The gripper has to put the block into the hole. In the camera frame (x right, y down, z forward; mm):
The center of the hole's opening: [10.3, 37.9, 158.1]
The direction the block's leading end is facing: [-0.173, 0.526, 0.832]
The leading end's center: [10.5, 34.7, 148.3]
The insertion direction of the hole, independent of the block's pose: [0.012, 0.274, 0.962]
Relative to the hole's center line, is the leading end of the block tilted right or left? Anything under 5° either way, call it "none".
left
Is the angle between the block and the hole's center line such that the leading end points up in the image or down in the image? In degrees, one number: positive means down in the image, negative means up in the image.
+16
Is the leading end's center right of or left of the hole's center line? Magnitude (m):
0.000 m
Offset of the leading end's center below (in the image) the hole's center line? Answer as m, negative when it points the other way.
0.000
